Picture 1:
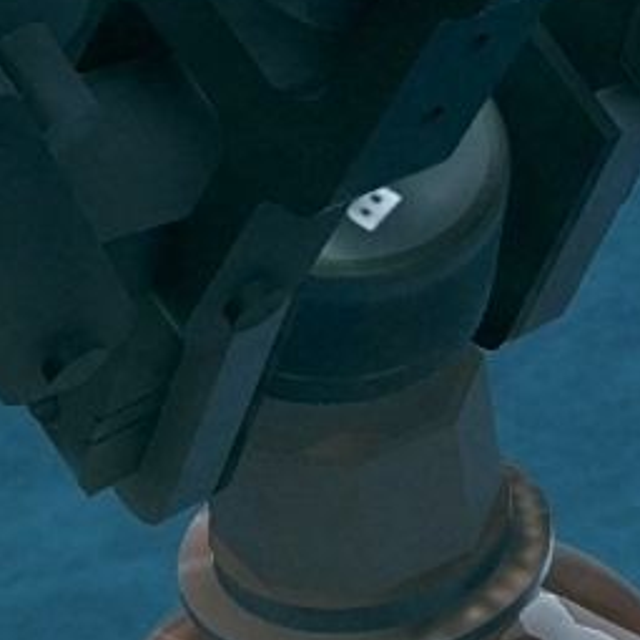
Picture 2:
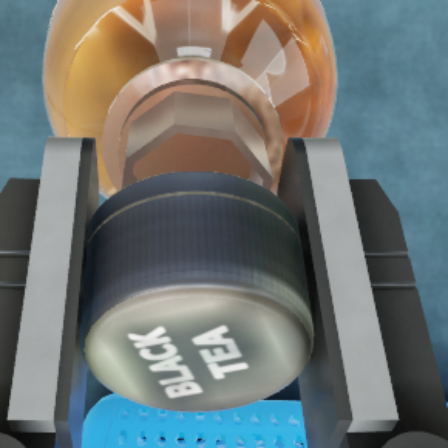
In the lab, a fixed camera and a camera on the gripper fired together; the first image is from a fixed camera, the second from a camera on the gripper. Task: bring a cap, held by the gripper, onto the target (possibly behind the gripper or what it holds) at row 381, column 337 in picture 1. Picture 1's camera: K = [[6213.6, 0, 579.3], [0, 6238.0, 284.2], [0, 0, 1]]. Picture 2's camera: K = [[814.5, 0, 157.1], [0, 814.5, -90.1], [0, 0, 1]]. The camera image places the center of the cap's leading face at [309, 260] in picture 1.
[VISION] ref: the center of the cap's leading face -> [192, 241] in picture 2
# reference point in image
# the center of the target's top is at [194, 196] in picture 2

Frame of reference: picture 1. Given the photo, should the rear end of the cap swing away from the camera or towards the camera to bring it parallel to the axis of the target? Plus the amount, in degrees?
19 degrees away
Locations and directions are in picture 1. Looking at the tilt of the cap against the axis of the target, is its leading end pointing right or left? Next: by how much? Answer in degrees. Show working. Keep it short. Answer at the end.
Leading end at [309, 260]
10 mm back along its center line: [323, 184]
If it were straight, that would be at [293, 159]
The difference has a component of 26.3 px right
At about 12.38 px/mm, that's 26.3 / 12.38 = 2.1 mm
Its rear end leans asin(2.1 / 10) = 12° that way, so its leading end points left
=> 12 degrees left
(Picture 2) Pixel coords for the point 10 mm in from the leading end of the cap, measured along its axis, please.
[195, 308]
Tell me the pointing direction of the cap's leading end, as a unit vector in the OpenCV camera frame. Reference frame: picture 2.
[0.00, -0.53, 0.85]
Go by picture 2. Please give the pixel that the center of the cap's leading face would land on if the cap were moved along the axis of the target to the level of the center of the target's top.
[190, 195]
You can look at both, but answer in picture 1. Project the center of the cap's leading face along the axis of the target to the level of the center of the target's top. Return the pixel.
[330, 383]
